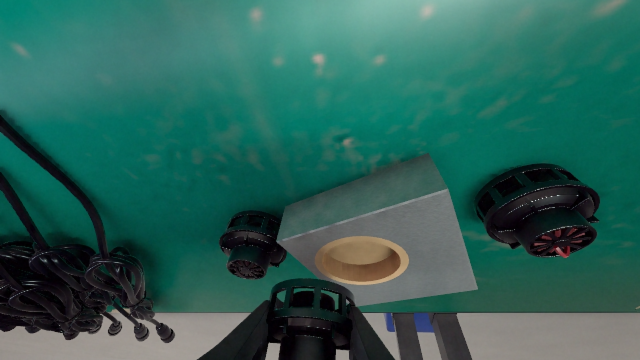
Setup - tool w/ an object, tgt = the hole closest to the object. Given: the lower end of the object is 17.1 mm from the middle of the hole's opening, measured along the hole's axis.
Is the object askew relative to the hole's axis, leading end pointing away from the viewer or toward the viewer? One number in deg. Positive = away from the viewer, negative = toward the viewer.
-0.9

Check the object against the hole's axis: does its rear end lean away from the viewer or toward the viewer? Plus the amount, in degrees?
Away, 0.9 degrees

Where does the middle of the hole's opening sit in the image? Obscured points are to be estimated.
[360, 263]

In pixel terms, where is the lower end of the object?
[312, 297]

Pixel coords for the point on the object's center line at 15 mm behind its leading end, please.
[309, 336]

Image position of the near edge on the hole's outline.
[363, 241]

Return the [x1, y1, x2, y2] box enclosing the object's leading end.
[271, 277, 354, 312]

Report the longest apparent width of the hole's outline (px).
79 px

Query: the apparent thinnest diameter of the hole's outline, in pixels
40 px

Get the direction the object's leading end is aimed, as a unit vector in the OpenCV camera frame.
[0.07, -0.66, 0.75]

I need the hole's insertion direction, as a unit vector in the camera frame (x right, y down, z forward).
[0.07, -0.65, 0.76]

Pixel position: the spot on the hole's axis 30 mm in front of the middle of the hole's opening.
[365, 333]

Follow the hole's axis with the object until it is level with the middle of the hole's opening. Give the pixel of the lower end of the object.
[315, 262]
